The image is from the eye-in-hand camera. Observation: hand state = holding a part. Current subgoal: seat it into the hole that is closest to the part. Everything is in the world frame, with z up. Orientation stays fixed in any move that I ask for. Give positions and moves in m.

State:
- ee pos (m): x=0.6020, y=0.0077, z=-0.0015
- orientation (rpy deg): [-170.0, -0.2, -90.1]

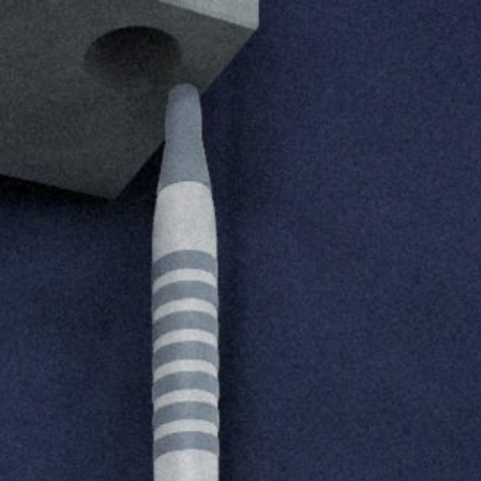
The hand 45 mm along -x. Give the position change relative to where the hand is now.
x=-0.0450, y=0.0000, z=0.0000
